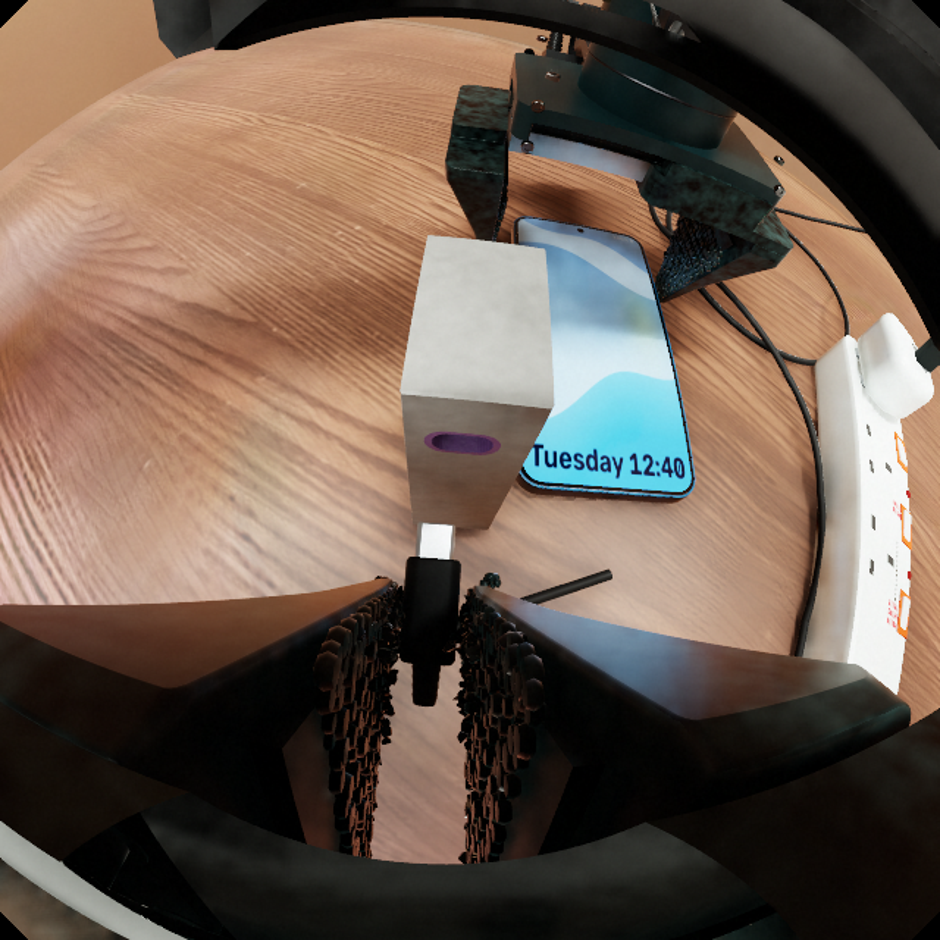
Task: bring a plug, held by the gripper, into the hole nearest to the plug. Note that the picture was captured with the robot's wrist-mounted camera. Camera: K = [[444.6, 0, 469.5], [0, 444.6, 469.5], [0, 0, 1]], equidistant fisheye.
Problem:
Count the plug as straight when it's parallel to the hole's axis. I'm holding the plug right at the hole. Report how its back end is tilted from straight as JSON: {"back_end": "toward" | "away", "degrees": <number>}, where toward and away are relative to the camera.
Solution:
{"back_end": "away", "degrees": 6}
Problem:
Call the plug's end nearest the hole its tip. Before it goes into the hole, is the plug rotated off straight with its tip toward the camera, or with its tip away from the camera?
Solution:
It's rotated with its tip toward the camera.
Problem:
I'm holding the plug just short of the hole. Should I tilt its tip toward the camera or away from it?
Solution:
Away from the camera.
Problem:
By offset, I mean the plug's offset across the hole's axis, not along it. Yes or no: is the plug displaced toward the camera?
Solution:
No
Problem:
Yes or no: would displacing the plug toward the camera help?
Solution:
Yes
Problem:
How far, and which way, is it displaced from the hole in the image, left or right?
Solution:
4.1 mm left
